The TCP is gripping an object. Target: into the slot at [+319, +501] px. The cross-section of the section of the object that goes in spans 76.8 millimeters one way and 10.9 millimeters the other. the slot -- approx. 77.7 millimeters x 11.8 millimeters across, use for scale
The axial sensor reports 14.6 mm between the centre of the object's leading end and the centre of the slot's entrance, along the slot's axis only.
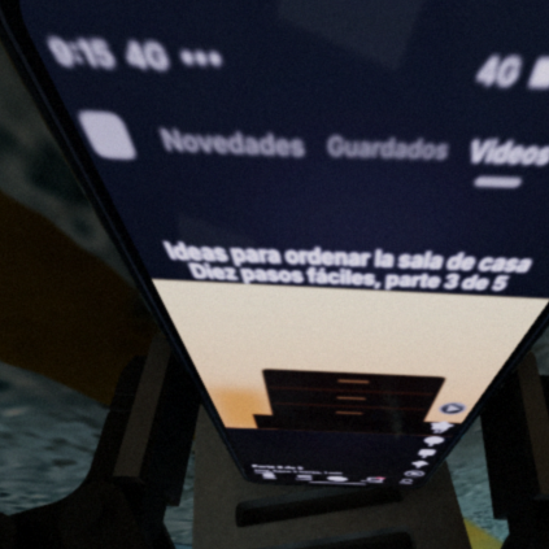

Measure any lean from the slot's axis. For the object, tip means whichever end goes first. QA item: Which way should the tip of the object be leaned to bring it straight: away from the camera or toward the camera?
The tip should be leaned 5° toward the camera.
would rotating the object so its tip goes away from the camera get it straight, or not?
no
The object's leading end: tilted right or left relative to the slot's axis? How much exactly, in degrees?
5 degrees left
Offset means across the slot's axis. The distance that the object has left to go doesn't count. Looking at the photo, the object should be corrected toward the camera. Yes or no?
Yes
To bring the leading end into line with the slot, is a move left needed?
yes
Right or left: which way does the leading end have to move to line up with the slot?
left
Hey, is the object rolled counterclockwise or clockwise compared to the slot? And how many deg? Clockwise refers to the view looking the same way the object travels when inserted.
10 degrees clockwise
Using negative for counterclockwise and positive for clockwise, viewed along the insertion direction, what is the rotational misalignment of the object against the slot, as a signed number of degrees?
+10°
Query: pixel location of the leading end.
(334, 476)
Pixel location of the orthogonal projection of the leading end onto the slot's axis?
(316, 491)
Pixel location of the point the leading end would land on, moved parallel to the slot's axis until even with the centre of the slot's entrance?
(336, 487)
